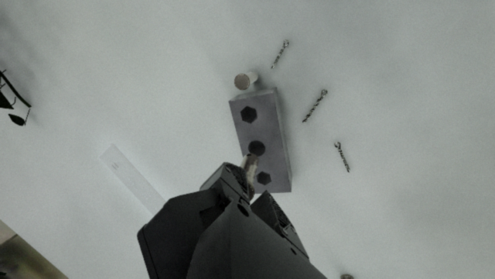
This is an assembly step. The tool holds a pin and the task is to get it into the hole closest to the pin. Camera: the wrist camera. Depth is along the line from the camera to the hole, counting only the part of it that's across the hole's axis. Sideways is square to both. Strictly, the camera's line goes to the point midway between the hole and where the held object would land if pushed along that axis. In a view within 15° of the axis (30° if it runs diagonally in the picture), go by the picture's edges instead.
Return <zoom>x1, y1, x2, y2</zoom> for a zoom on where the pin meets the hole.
<zoom>190, 100, 290, 200</zoom>
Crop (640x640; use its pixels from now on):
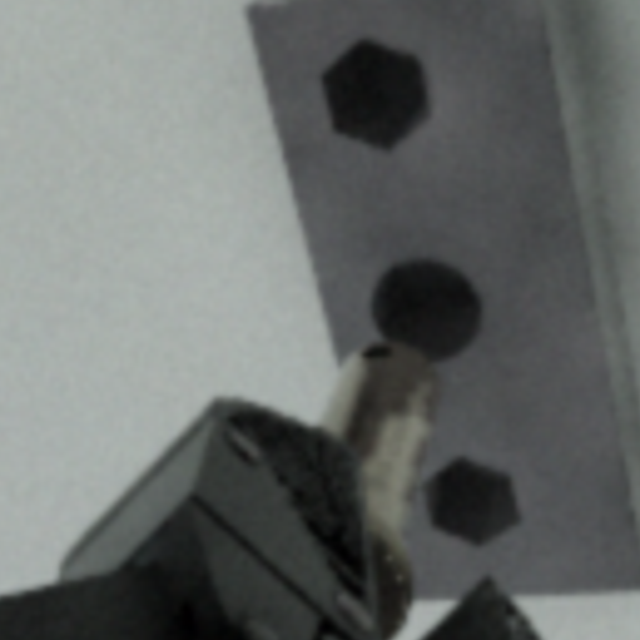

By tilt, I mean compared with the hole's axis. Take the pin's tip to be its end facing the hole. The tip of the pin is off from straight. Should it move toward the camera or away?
toward

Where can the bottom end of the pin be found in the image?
(390, 388)

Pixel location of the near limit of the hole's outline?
(446, 264)

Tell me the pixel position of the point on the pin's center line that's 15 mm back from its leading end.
(376, 425)

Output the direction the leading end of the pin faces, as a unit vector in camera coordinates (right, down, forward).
[0.18, -0.34, 0.92]

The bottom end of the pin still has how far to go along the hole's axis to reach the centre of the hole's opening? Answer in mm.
37.2 mm

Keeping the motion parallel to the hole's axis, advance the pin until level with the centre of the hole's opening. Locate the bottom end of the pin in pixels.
(427, 304)
